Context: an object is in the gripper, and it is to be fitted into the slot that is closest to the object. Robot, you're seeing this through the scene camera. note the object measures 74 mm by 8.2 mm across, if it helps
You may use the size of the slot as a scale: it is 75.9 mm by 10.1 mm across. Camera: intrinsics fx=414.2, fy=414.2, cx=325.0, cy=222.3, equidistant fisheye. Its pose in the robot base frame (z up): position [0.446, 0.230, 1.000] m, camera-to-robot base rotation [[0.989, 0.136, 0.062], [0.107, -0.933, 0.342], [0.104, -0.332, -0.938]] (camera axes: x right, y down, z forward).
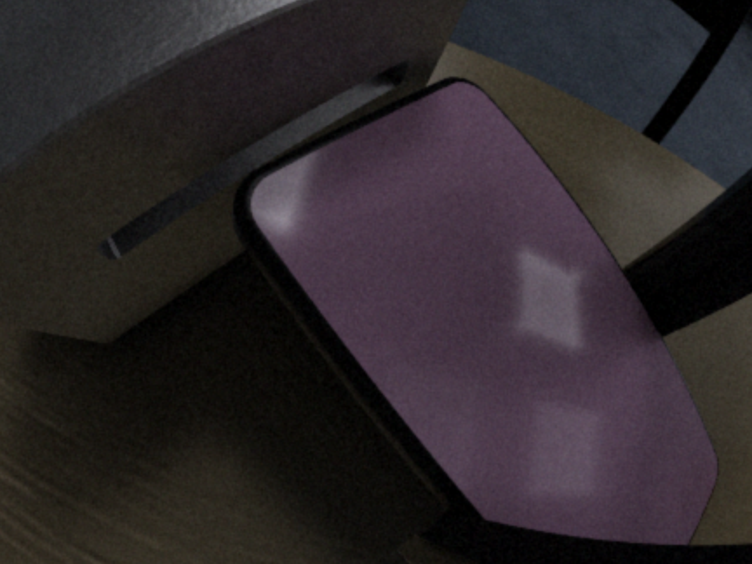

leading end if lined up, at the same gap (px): (279,162)

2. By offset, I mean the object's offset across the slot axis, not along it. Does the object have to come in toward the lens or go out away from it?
in

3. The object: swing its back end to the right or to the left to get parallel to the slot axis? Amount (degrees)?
1° right
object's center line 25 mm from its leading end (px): (436,209)

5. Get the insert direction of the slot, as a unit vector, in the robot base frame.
[-0.69, 0.73, 0.00]
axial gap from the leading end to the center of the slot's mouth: 3.9 mm

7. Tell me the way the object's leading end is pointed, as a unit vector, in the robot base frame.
[-0.68, 0.73, 0.02]
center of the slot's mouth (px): (268,148)

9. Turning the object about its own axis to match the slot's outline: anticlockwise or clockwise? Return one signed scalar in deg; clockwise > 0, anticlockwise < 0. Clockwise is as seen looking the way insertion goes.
-9

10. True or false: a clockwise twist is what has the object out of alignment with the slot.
True
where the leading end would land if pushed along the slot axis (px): (351,108)
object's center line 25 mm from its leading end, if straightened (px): (437,208)

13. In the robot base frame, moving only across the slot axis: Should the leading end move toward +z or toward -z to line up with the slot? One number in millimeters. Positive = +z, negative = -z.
+3.7
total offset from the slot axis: 22.3 mm
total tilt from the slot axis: 1°
